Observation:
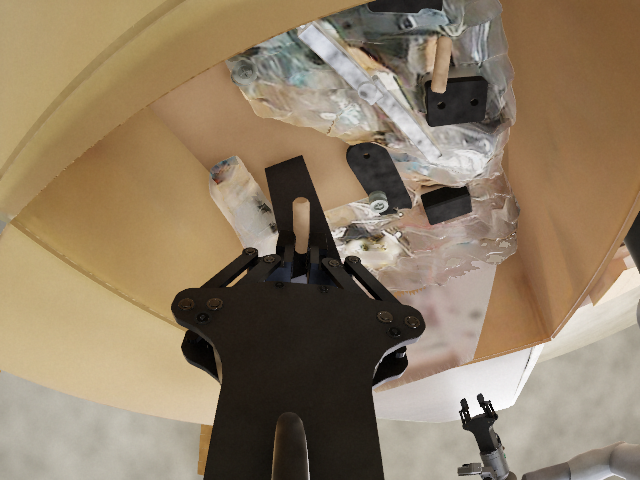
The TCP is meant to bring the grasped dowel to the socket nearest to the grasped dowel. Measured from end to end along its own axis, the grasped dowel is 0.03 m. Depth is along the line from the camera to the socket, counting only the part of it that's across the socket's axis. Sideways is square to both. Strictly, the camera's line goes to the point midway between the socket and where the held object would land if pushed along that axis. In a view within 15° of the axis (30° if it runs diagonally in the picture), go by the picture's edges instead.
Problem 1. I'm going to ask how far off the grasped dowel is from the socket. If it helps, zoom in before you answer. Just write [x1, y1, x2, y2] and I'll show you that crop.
[260, 180, 360, 280]
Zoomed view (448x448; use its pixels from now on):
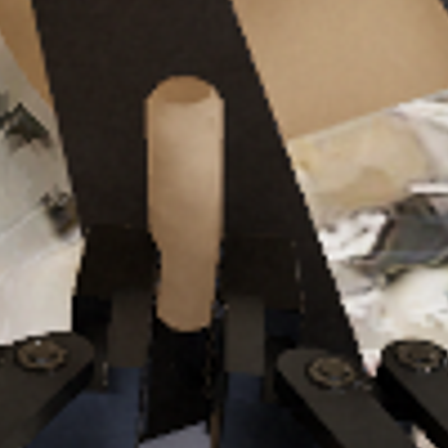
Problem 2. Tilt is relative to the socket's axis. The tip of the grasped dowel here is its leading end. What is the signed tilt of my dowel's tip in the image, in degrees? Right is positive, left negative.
-19°
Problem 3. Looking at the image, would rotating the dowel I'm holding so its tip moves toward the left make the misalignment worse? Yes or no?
Yes
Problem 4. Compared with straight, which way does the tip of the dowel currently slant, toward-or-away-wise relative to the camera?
Toward the camera
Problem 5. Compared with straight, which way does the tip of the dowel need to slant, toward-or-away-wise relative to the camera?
Away from the camera
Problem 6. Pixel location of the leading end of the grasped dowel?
(187, 314)
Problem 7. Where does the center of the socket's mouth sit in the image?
(207, 359)
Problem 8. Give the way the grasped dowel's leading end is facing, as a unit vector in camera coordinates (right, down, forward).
[-0.02, 0.80, 0.60]
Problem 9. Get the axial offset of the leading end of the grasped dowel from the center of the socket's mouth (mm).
9.0
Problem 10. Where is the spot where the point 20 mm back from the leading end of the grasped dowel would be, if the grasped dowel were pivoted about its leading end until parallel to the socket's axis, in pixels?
(136, 209)
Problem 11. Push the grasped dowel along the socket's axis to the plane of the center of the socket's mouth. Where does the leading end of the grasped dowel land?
(207, 355)
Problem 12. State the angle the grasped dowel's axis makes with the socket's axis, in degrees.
22
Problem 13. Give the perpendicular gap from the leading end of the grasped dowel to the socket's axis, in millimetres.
0.5
